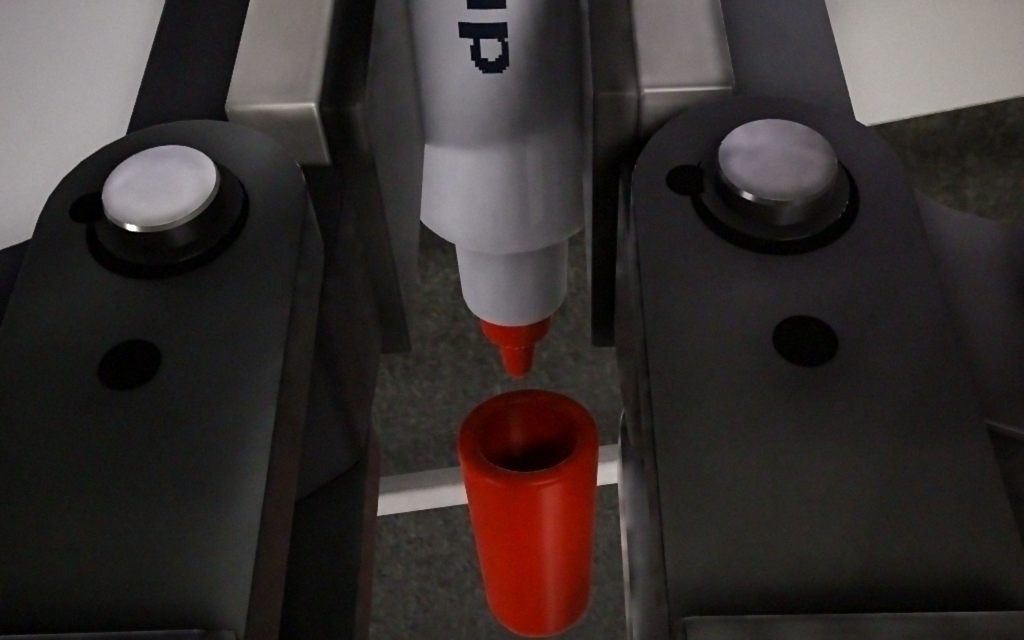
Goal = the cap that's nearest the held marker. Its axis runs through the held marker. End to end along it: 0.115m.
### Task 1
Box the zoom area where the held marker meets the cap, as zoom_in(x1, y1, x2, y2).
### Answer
zoom_in(270, 0, 840, 570)
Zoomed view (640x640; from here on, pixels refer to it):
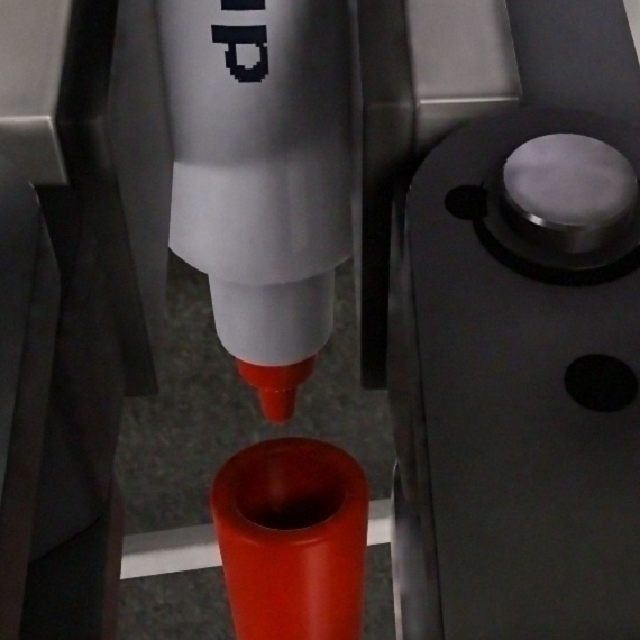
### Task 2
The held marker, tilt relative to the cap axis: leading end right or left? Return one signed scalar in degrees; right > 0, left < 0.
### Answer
-1
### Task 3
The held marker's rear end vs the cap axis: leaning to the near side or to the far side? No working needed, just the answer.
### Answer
Near side
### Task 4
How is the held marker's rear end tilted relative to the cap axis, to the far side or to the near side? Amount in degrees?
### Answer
Near side, 7°
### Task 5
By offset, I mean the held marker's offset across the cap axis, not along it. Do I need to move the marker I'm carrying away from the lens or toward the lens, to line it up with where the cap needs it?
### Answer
I need to move it away from the lens.
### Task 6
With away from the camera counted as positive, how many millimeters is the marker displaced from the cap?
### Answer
-2.6 mm
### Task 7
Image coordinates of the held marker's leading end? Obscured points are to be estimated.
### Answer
(280, 425)
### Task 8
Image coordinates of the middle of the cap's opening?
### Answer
(289, 485)
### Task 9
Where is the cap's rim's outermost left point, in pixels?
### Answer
(231, 489)
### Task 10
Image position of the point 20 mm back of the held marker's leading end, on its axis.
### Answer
(270, 259)
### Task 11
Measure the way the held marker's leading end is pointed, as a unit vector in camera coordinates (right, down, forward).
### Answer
[0.04, 0.72, 0.70]
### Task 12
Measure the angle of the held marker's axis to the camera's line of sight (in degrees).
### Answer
43°
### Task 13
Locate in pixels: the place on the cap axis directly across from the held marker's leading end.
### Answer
(283, 407)
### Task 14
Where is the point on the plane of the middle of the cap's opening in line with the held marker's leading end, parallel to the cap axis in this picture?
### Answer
(286, 503)
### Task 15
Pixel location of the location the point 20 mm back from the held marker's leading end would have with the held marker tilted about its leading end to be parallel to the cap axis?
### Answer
(266, 241)
